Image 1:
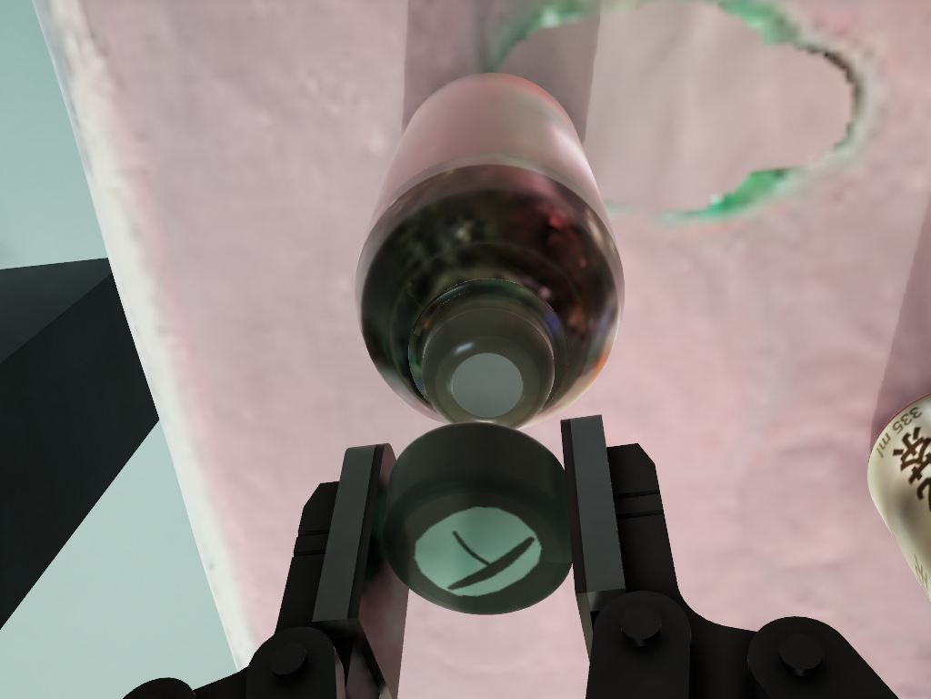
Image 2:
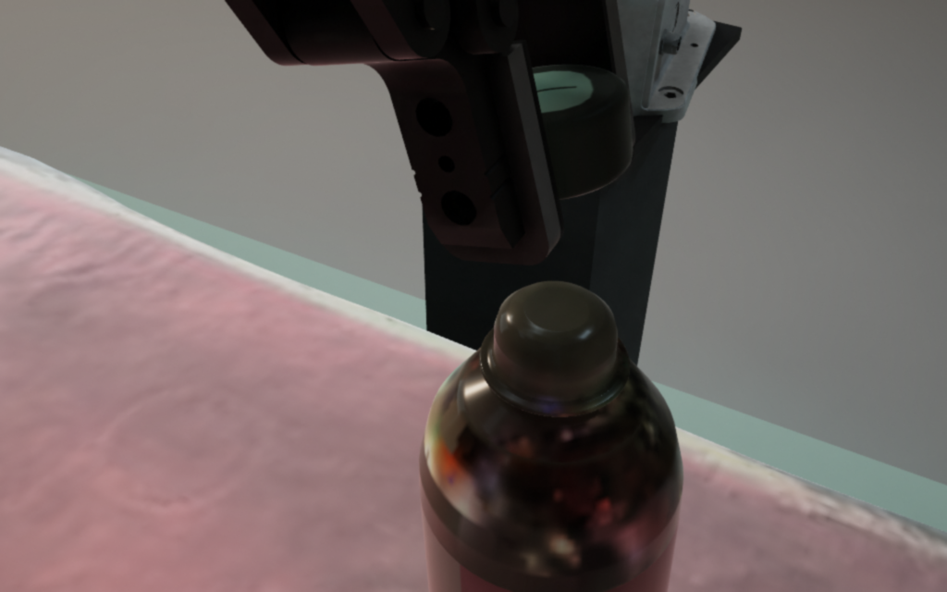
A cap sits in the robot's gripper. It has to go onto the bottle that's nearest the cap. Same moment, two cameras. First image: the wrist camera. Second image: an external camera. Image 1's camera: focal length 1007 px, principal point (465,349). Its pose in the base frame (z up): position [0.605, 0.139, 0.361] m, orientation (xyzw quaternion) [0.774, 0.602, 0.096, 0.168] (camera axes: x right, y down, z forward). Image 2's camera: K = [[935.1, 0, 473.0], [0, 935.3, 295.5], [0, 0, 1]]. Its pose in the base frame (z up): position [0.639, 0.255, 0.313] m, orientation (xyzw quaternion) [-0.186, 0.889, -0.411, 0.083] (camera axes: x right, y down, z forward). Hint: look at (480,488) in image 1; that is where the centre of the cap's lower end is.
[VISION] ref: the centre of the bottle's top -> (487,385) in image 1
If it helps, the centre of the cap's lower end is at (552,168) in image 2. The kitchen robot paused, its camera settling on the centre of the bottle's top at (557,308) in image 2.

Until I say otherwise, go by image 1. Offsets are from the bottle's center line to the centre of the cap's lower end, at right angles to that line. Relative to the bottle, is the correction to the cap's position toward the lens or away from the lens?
Toward the lens
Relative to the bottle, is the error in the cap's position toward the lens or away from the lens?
Away from the lens
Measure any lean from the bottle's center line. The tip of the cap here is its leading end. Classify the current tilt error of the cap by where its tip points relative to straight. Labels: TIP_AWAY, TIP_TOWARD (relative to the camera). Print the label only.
TIP_TOWARD
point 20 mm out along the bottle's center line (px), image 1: (483,432)
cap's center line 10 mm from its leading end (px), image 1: (477,530)
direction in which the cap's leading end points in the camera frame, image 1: [0.05, -0.53, 0.85]
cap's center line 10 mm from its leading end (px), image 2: (548,118)
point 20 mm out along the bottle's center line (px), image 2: (563,230)
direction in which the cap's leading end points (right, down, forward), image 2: [0.13, 0.82, 0.56]
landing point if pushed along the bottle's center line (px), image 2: (543,301)
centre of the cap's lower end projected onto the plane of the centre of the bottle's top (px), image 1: (487,402)
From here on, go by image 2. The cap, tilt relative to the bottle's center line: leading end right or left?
right
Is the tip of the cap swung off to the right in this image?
Yes.
